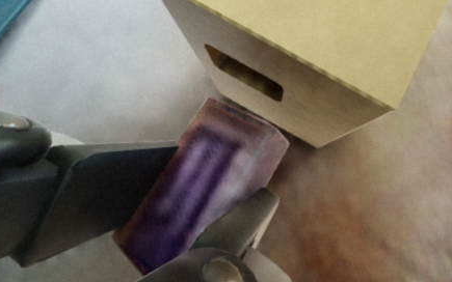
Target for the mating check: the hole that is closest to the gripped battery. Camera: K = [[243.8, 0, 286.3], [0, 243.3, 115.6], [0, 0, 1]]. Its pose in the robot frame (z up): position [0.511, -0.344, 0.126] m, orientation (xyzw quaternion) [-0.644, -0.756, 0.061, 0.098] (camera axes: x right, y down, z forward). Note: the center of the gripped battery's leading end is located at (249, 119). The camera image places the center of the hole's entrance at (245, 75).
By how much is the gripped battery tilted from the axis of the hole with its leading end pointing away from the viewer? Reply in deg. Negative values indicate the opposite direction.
1
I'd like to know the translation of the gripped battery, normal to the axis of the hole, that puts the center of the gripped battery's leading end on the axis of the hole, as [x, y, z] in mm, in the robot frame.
[-3.1, -8.2, -0.1]
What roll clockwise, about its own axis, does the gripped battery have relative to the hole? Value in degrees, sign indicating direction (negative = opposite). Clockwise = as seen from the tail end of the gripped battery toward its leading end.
-25
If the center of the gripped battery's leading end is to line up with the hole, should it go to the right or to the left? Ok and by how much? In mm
left, 8 mm
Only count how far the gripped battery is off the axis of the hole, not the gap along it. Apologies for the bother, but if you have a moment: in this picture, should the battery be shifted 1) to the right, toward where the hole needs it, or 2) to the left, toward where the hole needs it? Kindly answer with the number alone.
2
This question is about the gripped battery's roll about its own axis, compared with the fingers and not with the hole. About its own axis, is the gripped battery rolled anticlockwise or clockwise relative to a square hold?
anticlockwise
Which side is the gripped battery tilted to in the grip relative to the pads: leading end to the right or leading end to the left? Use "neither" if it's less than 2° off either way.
neither
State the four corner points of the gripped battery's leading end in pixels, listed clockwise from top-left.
(205, 92), (274, 124), (292, 145), (232, 115)
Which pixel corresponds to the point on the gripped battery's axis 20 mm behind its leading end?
(213, 178)
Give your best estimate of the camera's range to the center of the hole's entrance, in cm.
8.0 cm
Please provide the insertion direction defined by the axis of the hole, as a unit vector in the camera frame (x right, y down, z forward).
[0.49, -0.84, 0.22]
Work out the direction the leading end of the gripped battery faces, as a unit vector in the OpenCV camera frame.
[0.49, -0.84, 0.24]
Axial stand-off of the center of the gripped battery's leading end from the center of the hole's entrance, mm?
12 mm
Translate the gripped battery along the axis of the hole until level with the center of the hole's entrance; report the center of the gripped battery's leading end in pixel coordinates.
(269, 88)
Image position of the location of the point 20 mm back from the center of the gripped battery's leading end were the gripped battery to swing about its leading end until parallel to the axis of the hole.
(213, 178)
